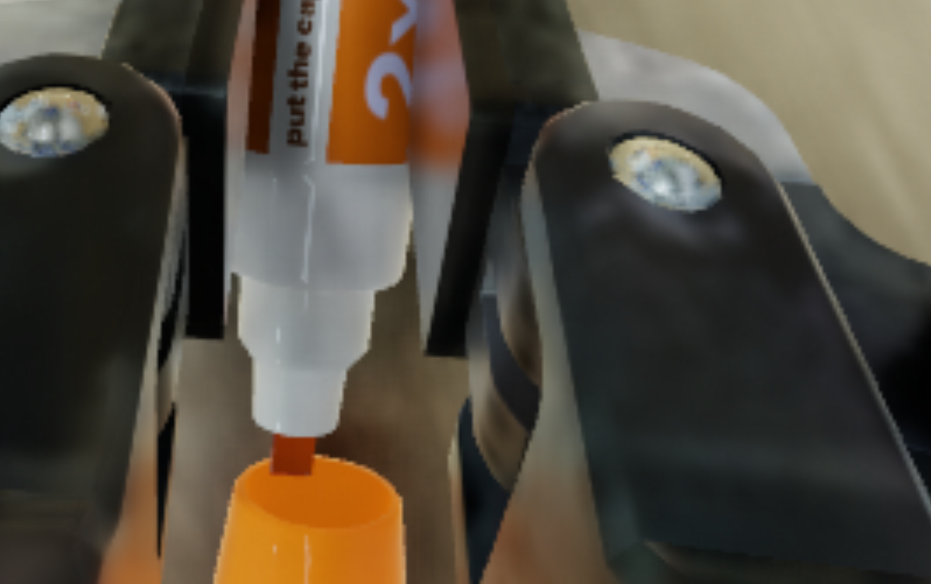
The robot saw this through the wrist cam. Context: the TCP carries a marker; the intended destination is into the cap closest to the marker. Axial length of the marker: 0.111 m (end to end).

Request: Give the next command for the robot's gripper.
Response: Move the marker 3 mm to the right and 2 mm away from the viewer. Then slide it straight in.
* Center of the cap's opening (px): (318, 491)
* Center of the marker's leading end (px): (288, 483)
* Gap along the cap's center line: 1 mm
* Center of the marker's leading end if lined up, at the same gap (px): (319, 476)
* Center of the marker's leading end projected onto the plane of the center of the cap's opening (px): (287, 498)
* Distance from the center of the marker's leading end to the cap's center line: 3 mm
